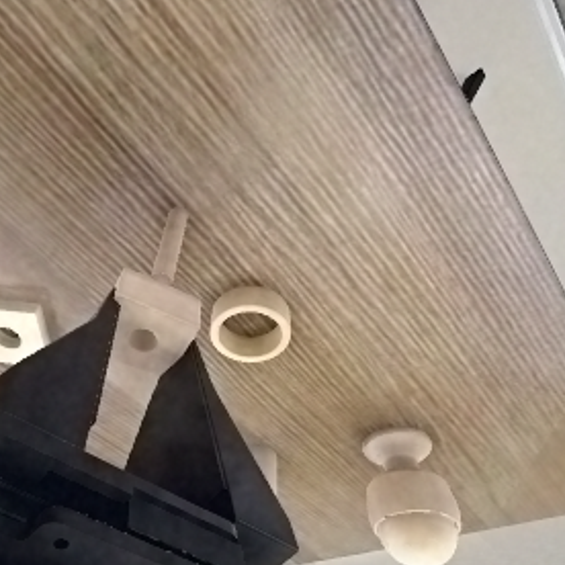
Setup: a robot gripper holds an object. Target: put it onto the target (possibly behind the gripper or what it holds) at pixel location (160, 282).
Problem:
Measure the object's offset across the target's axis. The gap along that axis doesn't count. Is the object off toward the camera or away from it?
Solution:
away
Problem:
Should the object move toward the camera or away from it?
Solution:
toward
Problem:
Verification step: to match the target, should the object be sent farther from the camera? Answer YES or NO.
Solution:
NO
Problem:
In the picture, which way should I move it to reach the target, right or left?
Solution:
right
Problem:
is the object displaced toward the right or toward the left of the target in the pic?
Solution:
toward the left
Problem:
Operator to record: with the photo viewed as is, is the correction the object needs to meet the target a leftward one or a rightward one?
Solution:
Rightward
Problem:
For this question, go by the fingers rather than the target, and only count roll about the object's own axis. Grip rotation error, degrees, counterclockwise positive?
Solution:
+12°
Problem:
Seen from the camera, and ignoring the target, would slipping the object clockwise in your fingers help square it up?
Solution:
Yes
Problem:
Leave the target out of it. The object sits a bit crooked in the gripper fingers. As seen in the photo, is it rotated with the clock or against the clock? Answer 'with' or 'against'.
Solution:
against
